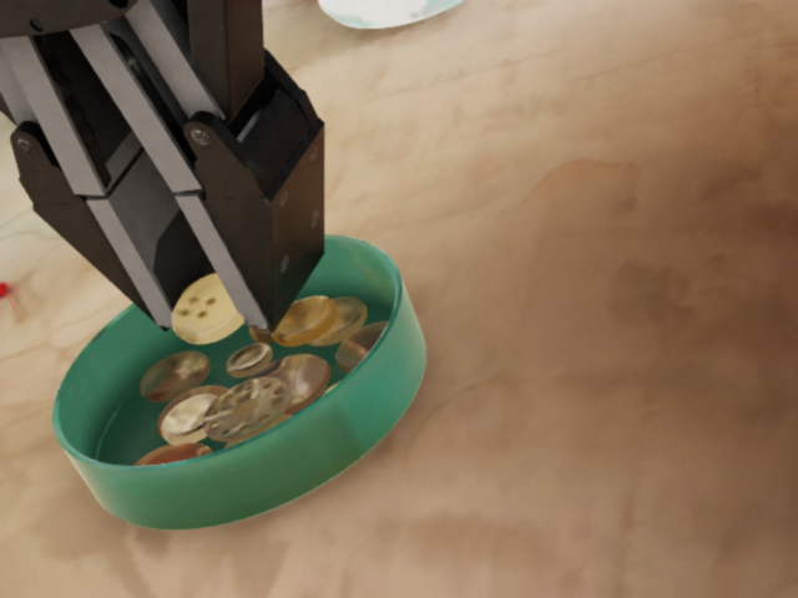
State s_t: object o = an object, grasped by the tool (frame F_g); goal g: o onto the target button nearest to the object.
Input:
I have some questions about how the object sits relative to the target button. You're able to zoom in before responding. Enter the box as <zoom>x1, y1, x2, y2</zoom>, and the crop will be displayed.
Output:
<zoom>130, 270, 410, 550</zoom>
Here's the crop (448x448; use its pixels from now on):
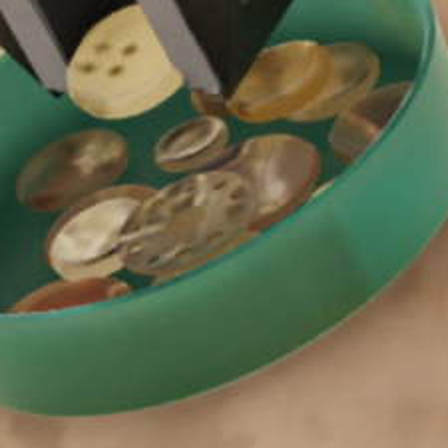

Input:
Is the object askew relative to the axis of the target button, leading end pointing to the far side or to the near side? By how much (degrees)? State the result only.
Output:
9 degrees to the far side

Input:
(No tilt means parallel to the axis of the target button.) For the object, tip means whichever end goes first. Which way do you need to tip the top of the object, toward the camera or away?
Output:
away

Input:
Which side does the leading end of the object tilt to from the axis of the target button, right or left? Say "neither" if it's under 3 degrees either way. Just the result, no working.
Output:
right

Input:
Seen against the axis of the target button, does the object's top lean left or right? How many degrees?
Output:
8 degrees left

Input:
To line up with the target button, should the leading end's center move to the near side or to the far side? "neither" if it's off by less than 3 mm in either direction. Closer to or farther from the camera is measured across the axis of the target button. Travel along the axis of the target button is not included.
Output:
far side

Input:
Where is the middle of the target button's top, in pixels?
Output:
(242, 181)

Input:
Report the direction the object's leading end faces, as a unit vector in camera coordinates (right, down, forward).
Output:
[0.42, 0.64, 0.64]

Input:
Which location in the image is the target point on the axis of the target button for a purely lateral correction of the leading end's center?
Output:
(169, 29)

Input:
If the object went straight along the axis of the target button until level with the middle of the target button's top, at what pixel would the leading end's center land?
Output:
(214, 222)
